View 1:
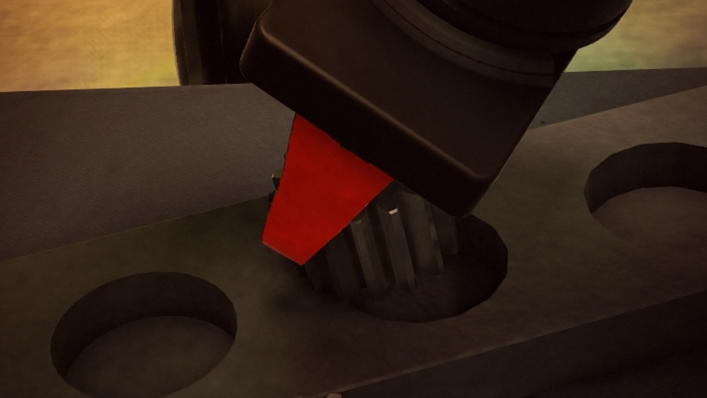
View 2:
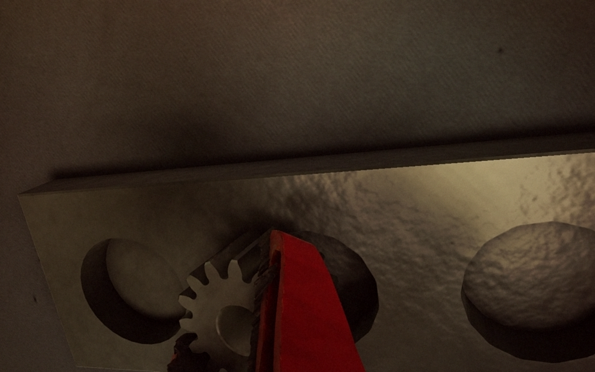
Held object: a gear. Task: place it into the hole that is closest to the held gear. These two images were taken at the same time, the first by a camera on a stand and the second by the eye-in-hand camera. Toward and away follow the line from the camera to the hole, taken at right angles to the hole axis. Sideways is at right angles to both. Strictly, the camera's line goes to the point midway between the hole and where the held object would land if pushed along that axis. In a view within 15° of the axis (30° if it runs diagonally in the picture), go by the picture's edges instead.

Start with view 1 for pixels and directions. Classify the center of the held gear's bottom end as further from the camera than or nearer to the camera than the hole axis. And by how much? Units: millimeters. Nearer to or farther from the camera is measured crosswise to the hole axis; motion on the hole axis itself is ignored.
Further, 2.4 mm
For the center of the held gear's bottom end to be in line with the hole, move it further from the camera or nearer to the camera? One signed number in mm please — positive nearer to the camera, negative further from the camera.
+2.4
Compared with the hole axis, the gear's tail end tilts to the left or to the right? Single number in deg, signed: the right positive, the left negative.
-7
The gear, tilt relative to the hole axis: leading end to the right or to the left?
Right
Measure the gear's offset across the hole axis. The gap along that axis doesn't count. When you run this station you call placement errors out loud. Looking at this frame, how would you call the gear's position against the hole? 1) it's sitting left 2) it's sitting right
1
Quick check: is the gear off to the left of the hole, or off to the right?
It's off to the left.
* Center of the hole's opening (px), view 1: [417, 260]
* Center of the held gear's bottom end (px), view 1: [378, 245]
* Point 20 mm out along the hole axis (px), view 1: [413, 197]
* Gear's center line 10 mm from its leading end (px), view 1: [370, 214]
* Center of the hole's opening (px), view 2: [309, 294]
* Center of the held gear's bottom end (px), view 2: [279, 287]
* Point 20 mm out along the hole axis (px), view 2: [292, 330]
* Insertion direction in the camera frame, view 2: [0.27, -0.31, 0.91]
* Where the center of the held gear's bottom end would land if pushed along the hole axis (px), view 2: [283, 281]
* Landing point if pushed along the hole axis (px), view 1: [379, 257]
